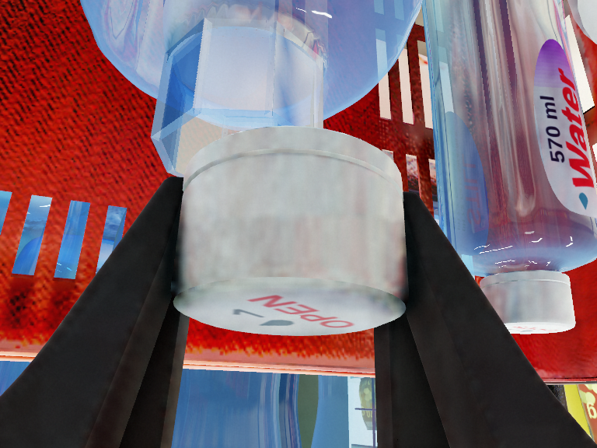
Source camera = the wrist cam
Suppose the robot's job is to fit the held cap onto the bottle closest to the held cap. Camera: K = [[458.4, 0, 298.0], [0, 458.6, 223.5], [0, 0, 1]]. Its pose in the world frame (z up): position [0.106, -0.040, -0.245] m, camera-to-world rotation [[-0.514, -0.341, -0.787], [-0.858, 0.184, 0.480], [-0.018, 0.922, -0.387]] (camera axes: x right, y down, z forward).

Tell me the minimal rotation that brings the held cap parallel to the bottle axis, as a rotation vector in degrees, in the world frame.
[-1, -1, 0]
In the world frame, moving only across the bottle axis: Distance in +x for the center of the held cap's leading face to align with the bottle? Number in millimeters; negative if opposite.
4.6
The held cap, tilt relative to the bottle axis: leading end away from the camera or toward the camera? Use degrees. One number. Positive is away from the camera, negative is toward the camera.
1
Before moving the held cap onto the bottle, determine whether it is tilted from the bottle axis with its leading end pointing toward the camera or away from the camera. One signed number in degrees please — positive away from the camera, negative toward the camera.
1
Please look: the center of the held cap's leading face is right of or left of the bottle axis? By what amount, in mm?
Right, 8.3 mm
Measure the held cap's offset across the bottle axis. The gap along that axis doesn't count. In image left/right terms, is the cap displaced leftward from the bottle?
No
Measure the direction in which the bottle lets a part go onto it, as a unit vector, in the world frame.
[0.00, 0.00, -1.00]
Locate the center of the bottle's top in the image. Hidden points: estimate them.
[240, 158]
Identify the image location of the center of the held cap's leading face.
[293, 187]
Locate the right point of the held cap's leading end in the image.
[397, 194]
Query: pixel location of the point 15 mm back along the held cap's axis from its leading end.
[290, 283]
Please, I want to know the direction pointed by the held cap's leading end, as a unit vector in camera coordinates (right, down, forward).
[0.02, -0.91, 0.41]
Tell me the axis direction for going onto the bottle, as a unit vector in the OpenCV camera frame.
[0.02, -0.92, 0.39]
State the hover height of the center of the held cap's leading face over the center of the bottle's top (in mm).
4.7 mm
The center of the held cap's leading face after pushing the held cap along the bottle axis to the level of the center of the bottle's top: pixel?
[293, 160]
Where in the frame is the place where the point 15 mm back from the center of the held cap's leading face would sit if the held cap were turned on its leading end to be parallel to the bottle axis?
[290, 284]
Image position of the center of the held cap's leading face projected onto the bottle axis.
[238, 185]
